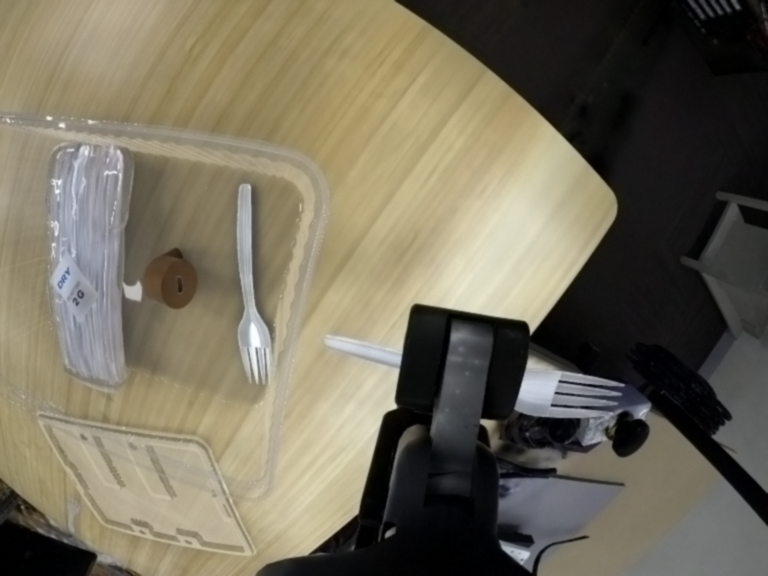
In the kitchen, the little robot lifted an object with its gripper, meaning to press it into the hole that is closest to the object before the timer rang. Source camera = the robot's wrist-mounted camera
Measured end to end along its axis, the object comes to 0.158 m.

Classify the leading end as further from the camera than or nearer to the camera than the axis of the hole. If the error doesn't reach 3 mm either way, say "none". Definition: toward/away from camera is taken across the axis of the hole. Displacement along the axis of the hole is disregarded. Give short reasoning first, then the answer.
Leading end at [324, 340], hole at [180, 284]
Gap along the axis ≈ 113.4 mm
Pushed straight in, it lands at [185, 299]
Its miss has a component of 9.5 px further from the camera
Scale that way ≈ 1.03 px/mm
Offset = 9.5 / 1.03 = 9.2 mm
Final answer: further

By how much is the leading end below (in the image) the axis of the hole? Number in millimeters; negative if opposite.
+8.5

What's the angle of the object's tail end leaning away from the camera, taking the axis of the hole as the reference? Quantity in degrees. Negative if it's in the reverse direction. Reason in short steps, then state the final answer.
If it were straight, the object would be seen about 65° from end-on
It's seen about 65° from end-on
Its tail end leans 65 - 65 = 0°
Final answer: 0

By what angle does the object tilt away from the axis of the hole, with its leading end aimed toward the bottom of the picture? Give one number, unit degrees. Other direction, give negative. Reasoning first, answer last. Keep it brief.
Leading end at [324, 340]
50 mm back along its center line: [413, 361]
If it were straight, that would be at [412, 363]
The difference has a component of 1.9 px toward the top of the picture
At about 1.98 px/mm, that's 1.9 / 1.98 = 1.0 mm
Its tail end leans asin(1.0 / 50) = 1° that way, so its leading end points toward the bottom of the picture
Final answer: +1
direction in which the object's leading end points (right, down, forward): [-0.94, -0.16, 0.29]
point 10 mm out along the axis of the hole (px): [189, 287]
